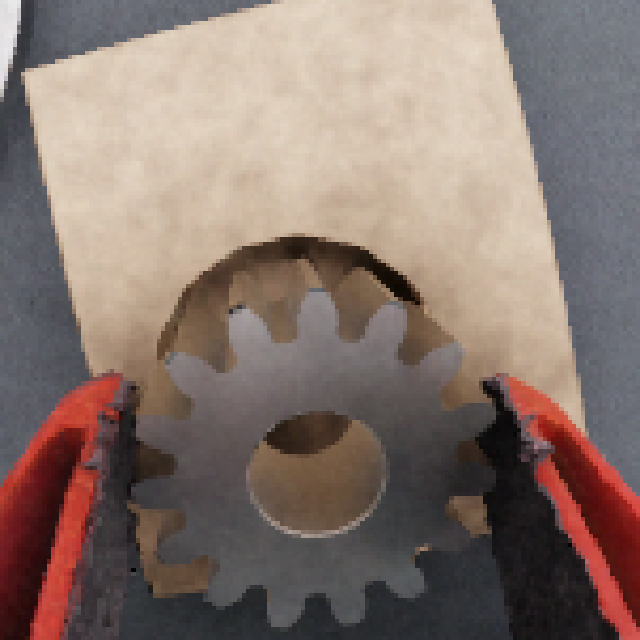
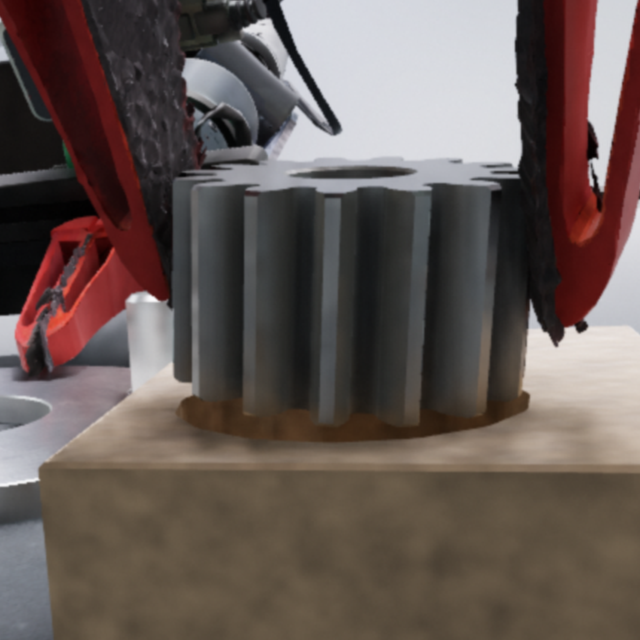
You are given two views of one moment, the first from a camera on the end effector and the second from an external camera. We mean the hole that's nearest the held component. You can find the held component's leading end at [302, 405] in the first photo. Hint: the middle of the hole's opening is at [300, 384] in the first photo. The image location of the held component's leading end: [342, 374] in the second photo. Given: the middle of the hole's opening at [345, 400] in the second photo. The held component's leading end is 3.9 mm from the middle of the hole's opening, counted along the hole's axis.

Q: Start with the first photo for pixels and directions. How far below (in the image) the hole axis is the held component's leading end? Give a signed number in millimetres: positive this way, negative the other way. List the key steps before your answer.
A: Leading end at [302, 405], hole at [300, 384]
Gap along the axis ≈ 3.9 mm
Pushed straight in, it lands at [302, 399]
Its miss has a component of 14.7 px down in the image
Scale that way ≈ 6.59 px/mm
Offset = 14.7 / 6.59 = 2.2 mm
Final answer: 2.2
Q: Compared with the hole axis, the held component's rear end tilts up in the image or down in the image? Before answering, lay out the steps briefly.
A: Leading end at [302, 405]
20 mm back along its center line: [313, 458]
If it were straight, that would be at [297, 447]
The difference has a component of 10.6 px down in the image
At about 8.03 px/mm, that's 10.6 / 8.03 = 1.3 mm
Its rear end leans asin(1.3 / 20) = 4° that way, so its leading end points up in the image
Final answer: down
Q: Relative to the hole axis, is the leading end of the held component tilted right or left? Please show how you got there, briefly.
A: Leading end at [302, 405]
20 mm back along its center line: [313, 458]
If it were straight, that would be at [297, 447]
The difference has a component of 16.8 px right
At about 8.57 px/mm, that's 16.8 / 8.57 = 2.0 mm
Its rear end leans asin(2.0 / 20) = 6° that way, so its leading end points left
Final answer: left
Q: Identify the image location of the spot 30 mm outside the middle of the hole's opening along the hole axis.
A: [291, 445]
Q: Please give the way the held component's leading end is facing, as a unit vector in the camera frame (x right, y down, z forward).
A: [0.01, -0.06, 1.00]
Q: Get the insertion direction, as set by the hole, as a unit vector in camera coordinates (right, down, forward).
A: [0.10, 0.01, 0.99]
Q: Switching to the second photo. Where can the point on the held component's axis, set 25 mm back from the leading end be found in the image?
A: [348, 174]
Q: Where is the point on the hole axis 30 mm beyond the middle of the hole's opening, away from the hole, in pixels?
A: [335, 164]
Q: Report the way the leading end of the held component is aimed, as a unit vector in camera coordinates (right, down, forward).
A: [0.04, 0.96, 0.27]
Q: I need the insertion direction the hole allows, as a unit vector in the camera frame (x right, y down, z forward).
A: [0.09, 0.98, 0.16]
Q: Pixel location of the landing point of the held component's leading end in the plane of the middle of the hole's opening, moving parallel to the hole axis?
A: [343, 404]
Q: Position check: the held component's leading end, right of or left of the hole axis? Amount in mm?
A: left, 0.3 mm
